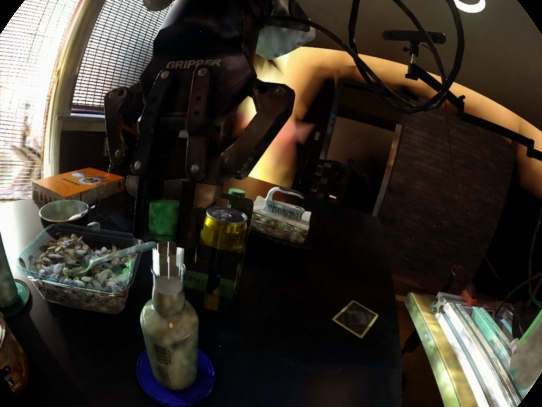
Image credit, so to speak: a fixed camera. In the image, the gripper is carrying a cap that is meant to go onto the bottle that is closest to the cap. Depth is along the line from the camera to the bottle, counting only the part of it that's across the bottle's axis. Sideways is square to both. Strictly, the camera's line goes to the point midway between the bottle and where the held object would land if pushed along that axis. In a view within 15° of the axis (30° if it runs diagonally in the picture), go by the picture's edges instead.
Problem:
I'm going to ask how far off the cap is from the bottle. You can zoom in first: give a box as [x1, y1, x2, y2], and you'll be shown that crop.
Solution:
[130, 190, 230, 290]
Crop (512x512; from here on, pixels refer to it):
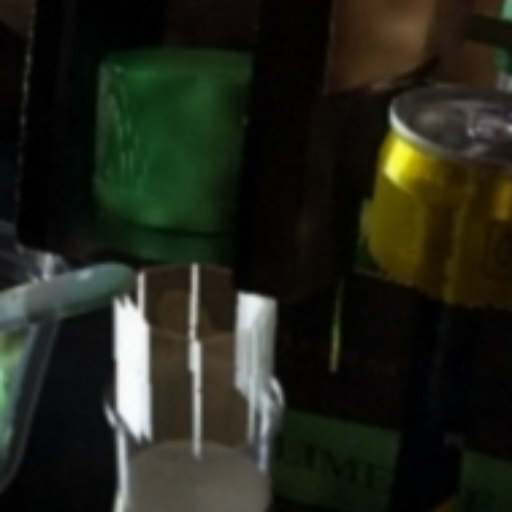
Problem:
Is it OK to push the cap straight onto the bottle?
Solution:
Not yet. Swing the cap's rear end 10° nearer to the camera, pivoting on its lower end. Then guide it straight on.
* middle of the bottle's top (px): (196, 300)
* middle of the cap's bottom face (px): (195, 233)
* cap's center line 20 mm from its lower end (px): (201, 70)
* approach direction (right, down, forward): [-0.22, 0.94, 0.25]
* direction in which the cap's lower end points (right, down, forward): [-0.12, 0.99, 0.11]
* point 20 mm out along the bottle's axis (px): (204, 152)
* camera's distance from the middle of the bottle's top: 14.6 cm
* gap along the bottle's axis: 9.1 mm
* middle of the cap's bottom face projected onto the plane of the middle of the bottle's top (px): (192, 298)
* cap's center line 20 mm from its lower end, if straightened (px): (206, 78)
